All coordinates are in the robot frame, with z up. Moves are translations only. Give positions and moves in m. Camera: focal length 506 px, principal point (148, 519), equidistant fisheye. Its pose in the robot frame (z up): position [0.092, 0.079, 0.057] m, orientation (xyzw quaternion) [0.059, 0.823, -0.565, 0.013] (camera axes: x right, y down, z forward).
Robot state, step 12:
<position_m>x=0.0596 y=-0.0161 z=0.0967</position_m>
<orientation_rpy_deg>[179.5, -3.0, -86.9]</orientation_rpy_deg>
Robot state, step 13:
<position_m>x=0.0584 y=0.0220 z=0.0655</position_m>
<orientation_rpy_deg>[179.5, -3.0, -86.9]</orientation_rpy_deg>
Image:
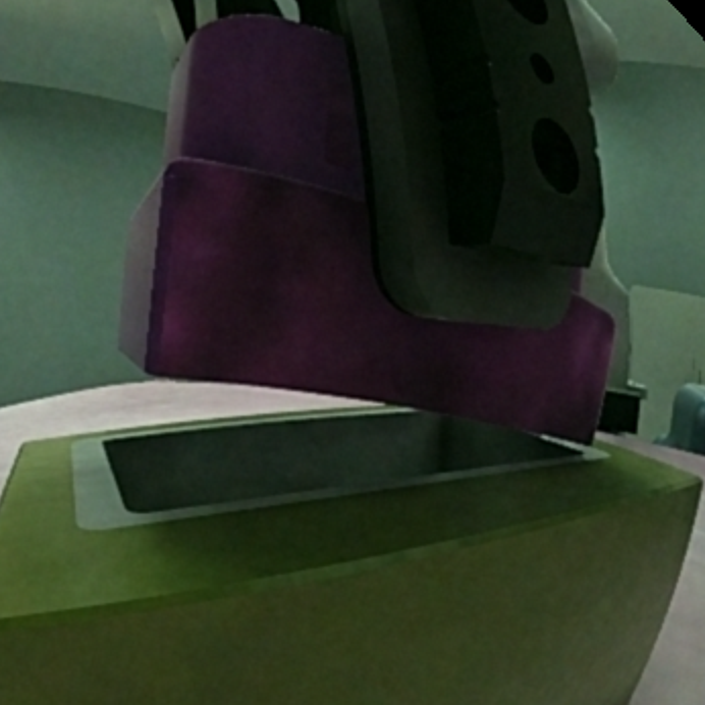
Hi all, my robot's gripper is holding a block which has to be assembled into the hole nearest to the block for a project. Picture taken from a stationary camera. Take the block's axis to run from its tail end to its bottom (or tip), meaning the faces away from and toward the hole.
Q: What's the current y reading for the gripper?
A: 0.0220
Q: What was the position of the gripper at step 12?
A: x=0.0596 y=-0.0161 z=0.0967
